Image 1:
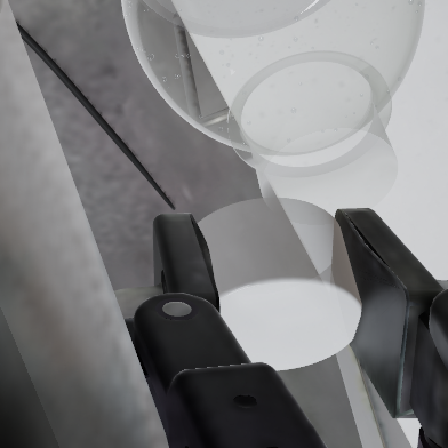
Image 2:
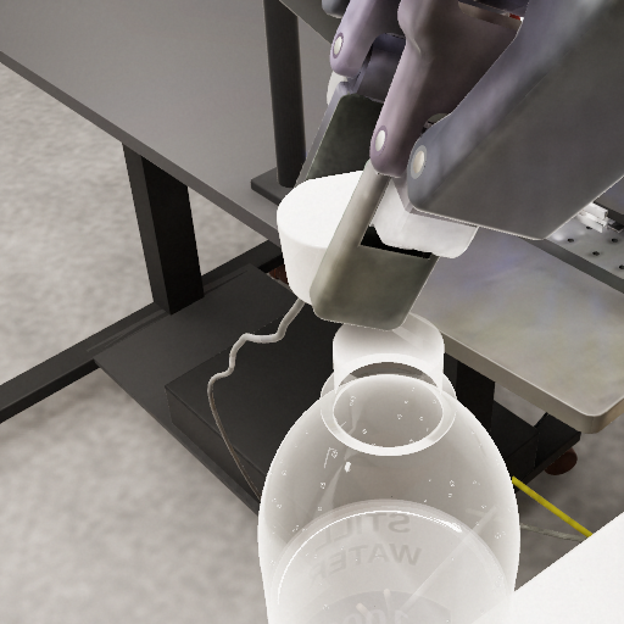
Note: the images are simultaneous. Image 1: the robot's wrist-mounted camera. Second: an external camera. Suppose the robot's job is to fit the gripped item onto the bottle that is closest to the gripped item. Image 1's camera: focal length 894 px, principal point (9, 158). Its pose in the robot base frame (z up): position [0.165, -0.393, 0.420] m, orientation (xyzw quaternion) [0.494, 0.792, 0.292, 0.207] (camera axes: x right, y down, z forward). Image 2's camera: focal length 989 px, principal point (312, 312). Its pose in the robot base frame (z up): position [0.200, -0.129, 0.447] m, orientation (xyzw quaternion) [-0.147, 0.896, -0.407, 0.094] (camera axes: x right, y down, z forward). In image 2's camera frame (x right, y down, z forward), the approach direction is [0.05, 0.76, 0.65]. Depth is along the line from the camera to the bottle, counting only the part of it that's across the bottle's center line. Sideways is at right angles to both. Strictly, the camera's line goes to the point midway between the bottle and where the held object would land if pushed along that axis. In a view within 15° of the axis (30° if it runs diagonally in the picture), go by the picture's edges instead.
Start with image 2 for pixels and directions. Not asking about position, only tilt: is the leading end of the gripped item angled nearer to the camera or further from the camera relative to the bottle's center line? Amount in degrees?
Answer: further, 1°

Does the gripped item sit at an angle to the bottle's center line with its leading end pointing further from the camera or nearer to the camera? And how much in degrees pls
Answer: further, 1°
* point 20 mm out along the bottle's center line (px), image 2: (388, 337)
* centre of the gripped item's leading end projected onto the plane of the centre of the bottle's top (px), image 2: (353, 362)
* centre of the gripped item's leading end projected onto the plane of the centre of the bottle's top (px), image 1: (236, 144)
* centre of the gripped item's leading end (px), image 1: (260, 248)
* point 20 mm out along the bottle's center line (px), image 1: (331, 187)
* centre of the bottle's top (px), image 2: (388, 398)
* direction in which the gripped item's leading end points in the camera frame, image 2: [0.13, 0.75, 0.65]
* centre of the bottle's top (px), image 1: (309, 121)

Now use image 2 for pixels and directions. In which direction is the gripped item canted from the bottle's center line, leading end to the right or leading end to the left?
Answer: right

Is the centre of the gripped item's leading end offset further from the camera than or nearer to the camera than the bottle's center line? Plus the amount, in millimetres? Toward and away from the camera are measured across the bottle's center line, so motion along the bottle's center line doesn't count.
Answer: further, 13 mm

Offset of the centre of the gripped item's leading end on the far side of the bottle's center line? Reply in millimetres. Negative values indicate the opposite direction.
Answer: +13
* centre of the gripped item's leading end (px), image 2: (350, 268)
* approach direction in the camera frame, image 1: [0.04, -0.67, 0.74]
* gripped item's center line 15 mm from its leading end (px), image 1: (274, 316)
